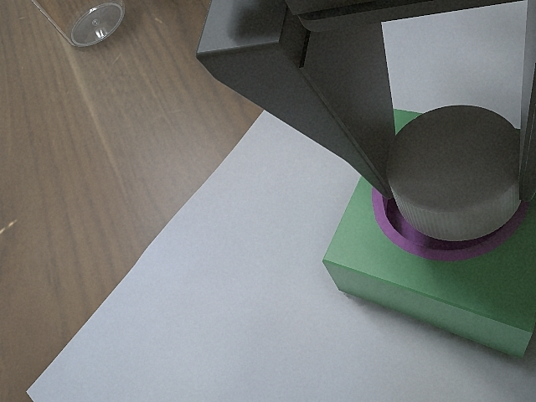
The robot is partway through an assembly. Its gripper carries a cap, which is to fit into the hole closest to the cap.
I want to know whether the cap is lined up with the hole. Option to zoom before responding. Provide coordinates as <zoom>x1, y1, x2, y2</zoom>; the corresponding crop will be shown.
<zoom>306, 120, 536, 350</zoom>
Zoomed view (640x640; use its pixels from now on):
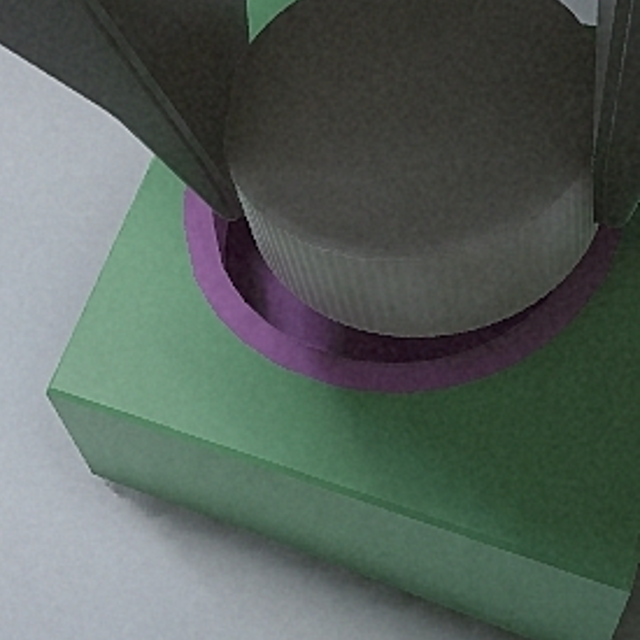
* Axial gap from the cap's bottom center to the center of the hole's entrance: 1.7 mm
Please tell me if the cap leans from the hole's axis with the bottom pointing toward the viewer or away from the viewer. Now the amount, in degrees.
0 degrees
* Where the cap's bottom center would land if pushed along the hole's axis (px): (426, 202)
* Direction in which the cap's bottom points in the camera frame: [0.39, 0.50, 0.78]
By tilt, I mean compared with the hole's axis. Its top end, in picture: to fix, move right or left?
right
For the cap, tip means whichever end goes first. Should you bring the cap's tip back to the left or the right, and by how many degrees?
The left, 5°
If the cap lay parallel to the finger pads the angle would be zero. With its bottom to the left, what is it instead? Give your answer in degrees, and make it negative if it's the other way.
0
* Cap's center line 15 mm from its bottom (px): (412, 119)
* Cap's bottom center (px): (426, 194)
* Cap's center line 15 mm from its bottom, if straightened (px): (425, 119)
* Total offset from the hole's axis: 3.6 mm
